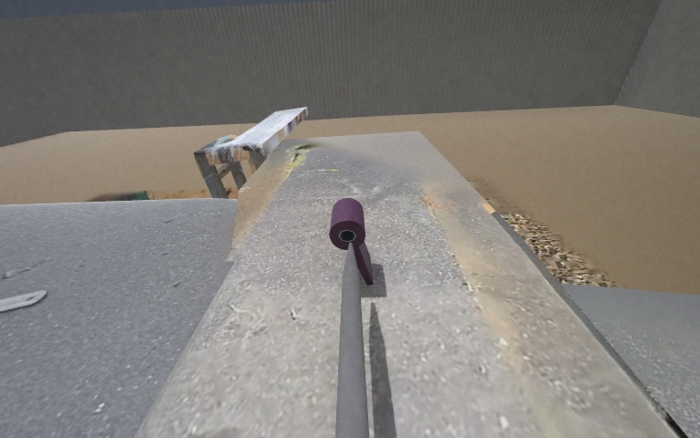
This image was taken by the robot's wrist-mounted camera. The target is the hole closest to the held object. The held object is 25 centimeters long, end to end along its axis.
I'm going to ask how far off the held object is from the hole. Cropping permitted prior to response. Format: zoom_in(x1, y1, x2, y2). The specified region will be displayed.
zoom_in(300, 210, 400, 310)
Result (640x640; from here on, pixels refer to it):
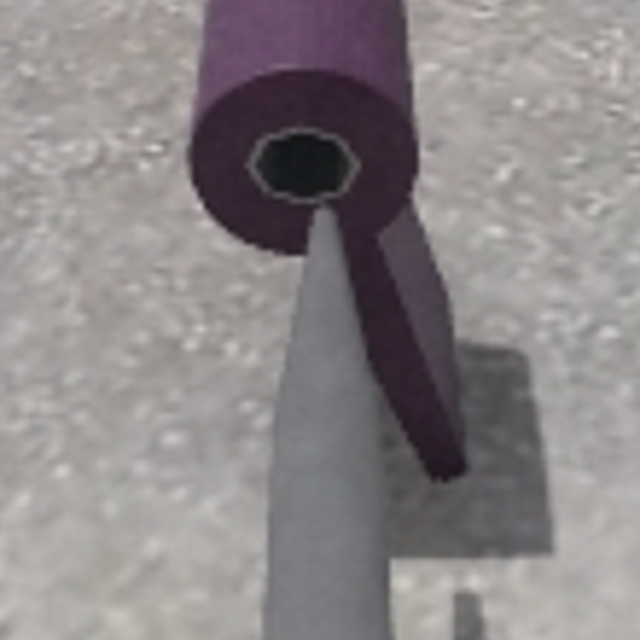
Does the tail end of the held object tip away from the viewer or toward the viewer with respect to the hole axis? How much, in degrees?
0°
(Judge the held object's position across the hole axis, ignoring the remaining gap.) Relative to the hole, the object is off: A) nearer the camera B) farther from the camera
B
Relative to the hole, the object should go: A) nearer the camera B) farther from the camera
A
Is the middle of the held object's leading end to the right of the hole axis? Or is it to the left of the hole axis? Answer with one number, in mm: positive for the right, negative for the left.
1.9
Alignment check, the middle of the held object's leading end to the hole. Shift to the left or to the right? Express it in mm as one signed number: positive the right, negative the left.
-1.9
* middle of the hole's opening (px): (303, 165)
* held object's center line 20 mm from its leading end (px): (325, 371)
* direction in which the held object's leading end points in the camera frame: [0.00, -0.52, 0.86]
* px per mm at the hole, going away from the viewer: 9.2
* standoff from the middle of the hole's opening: 5.2 mm
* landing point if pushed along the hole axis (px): (324, 181)
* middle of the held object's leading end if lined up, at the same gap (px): (303, 199)
